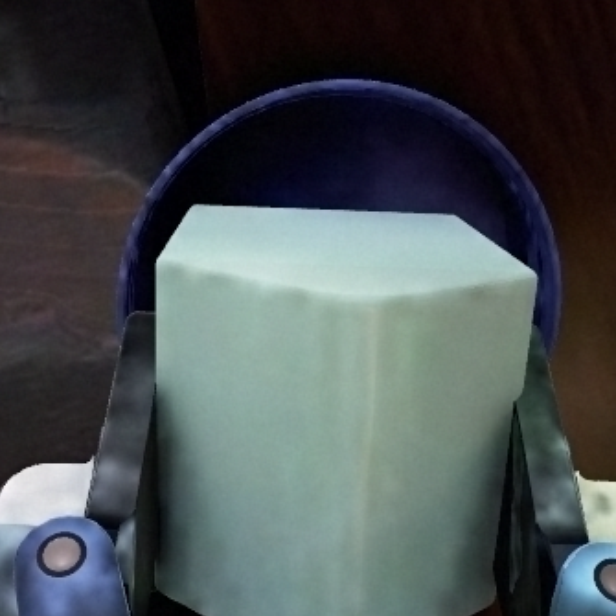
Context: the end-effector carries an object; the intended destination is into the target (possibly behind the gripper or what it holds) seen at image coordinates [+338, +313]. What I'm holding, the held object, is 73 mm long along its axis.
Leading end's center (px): [315, 336]
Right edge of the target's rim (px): [554, 312]
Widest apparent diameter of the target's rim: 436 px
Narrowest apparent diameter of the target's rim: 415 px
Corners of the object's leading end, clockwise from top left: [189, 203], [456, 214], [431, 458], [186, 448]
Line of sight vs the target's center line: 14 degrees
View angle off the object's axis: 16 degrees
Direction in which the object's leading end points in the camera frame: [0.02, -0.30, 0.95]

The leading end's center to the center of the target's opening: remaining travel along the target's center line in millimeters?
Hard to tell when looking along the axis: probably 1 to 21 mm. A look from the side would help.
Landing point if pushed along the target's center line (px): [311, 325]

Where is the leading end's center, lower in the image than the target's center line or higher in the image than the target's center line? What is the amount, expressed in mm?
Lower, 2 mm

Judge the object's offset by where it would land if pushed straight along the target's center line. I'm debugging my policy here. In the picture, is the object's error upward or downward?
Downward

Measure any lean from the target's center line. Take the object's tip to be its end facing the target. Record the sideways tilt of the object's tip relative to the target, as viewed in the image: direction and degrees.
Right, 3°

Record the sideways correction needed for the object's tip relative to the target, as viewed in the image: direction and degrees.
Left, 3°

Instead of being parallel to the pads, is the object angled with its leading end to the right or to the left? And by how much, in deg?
Left, 1 degree

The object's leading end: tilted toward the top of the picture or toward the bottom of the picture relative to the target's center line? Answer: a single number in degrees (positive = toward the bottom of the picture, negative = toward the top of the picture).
-1

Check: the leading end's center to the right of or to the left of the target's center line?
Left

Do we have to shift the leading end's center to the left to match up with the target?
No
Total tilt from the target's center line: 3 degrees
